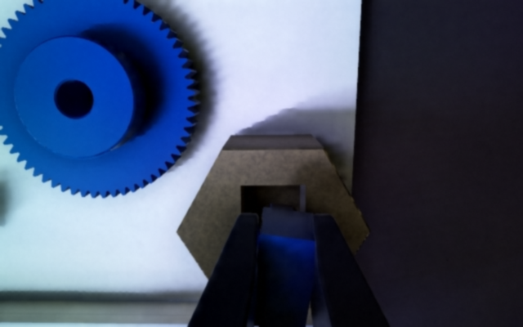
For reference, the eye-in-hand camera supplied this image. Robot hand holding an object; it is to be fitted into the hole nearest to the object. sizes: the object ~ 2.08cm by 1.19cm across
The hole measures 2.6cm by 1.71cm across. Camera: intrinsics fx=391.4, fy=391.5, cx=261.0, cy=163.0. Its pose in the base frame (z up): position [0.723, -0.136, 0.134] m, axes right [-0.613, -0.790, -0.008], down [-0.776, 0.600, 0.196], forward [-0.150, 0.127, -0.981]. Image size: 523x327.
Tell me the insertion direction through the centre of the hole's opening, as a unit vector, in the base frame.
[0.00, 0.00, -1.00]

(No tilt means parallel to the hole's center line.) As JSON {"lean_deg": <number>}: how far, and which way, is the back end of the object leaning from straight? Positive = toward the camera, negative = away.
{"lean_deg": -2}

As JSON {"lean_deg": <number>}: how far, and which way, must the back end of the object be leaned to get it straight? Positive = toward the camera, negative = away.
{"lean_deg": 2}

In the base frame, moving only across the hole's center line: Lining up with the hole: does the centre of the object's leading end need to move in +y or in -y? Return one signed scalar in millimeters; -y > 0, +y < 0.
-1.7

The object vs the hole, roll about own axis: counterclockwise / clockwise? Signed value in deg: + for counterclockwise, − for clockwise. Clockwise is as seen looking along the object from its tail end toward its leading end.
-8

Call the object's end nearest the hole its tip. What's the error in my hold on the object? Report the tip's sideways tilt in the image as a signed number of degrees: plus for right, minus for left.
2°

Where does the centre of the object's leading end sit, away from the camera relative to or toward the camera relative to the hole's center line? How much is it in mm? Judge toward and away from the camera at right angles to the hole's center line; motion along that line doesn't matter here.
away, 0.2 mm

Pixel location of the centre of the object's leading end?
x=281, y=233

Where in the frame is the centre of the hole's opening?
x=273, y=232

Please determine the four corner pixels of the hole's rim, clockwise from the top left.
x=240, y=185, x=305, y=184, x=304, y=276, x=242, y=276

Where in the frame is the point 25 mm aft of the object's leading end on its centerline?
x=283, y=282

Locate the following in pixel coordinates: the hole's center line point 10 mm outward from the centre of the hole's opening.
x=274, y=247

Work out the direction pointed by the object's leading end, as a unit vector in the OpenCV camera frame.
[0.04, -0.23, 0.97]

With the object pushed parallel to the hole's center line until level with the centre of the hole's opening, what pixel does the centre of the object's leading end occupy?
x=281, y=232

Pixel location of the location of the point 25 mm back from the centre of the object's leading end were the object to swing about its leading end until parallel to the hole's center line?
x=286, y=278
